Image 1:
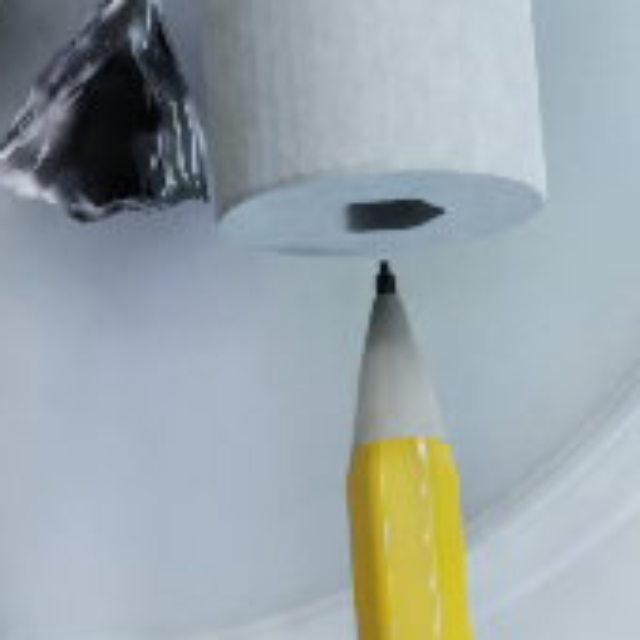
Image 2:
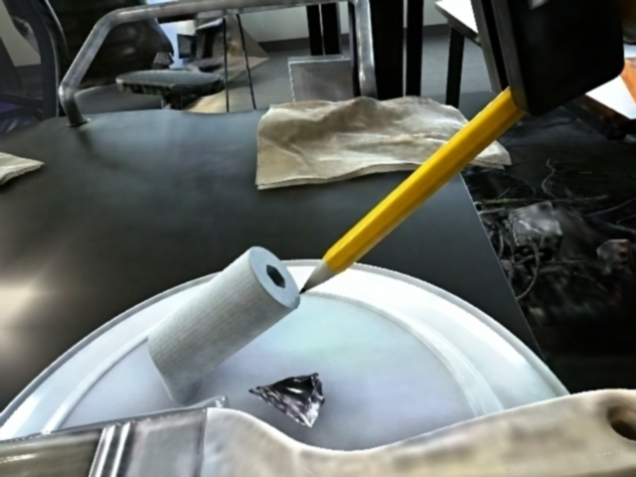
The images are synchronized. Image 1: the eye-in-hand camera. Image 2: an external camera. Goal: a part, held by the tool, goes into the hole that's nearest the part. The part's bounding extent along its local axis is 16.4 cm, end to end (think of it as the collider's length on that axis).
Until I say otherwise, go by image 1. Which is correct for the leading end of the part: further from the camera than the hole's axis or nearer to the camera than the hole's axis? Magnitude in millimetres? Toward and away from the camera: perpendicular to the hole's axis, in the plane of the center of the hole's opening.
Further, 9.5 mm

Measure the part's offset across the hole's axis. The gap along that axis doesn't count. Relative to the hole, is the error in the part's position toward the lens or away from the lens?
Away from the lens

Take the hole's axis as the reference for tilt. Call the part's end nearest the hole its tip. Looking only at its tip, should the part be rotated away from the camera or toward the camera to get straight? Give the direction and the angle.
Toward the camera, 5°
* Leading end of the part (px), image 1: (384, 261)
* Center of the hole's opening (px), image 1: (381, 216)
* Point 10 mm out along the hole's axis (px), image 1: (393, 366)
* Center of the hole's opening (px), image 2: (275, 276)
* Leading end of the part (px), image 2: (299, 293)
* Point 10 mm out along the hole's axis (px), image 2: (302, 256)
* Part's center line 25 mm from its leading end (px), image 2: (361, 238)
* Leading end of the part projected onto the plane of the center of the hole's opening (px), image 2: (298, 294)
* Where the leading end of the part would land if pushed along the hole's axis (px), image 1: (383, 251)

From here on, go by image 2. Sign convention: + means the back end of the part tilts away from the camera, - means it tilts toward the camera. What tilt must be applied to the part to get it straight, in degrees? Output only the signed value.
+3
